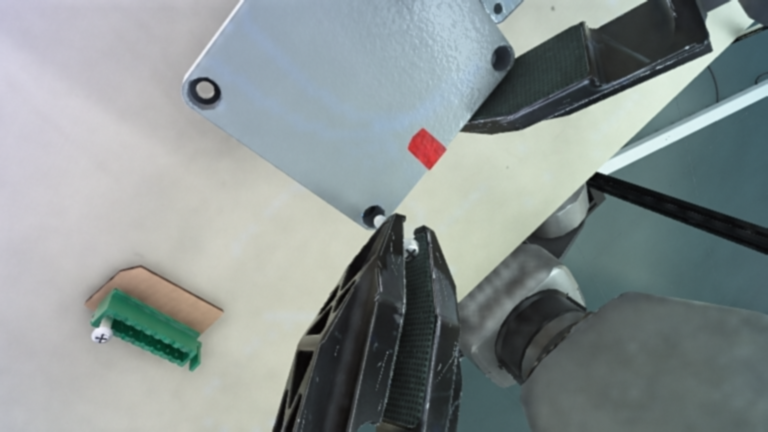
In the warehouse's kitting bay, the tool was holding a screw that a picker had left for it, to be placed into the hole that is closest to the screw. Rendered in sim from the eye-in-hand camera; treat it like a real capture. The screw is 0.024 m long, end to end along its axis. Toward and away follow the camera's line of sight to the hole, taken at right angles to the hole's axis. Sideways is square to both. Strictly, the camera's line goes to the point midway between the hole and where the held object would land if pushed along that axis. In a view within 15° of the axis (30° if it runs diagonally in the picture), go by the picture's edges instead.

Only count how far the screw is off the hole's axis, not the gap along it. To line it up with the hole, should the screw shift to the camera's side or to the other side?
the other side
